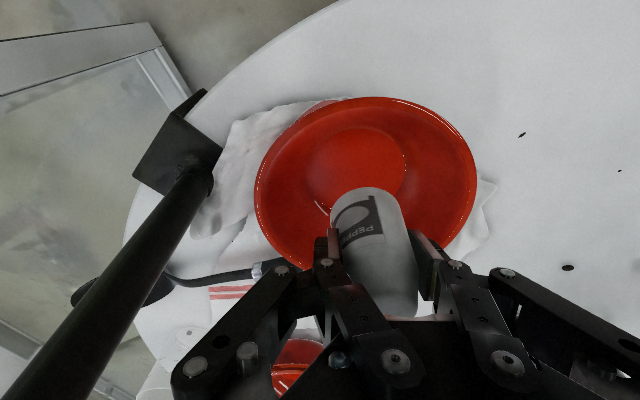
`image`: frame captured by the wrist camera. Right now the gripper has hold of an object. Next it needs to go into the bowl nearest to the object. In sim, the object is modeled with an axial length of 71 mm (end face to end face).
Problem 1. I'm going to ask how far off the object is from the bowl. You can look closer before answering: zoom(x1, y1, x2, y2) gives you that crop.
zoom(140, 0, 530, 390)
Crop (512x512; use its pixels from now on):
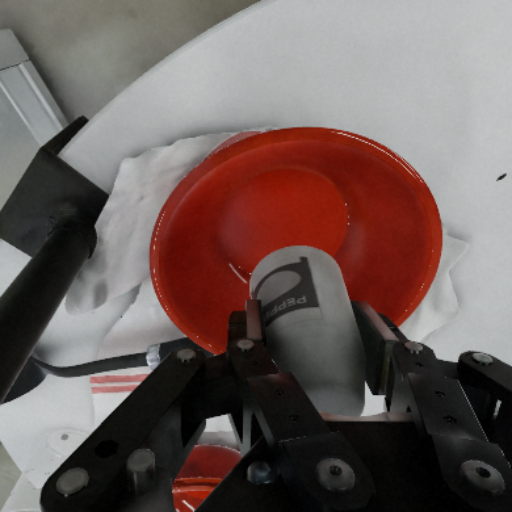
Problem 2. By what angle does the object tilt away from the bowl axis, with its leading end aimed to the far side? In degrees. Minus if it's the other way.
1
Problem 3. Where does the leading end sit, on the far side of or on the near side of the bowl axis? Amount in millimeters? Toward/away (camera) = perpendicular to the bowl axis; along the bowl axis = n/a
16.2 mm to the near side
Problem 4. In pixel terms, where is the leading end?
(295, 284)
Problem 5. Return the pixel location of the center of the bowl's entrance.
(293, 274)
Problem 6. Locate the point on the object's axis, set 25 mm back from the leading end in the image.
(303, 319)
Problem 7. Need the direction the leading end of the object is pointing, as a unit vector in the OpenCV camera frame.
[0.00, -0.55, 0.84]
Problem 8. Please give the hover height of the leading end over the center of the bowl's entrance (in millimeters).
30.2
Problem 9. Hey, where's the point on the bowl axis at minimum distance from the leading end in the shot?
(300, 309)
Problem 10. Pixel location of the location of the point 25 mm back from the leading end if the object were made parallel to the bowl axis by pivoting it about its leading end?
(302, 320)
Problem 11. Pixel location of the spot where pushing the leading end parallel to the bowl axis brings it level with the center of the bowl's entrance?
(288, 251)
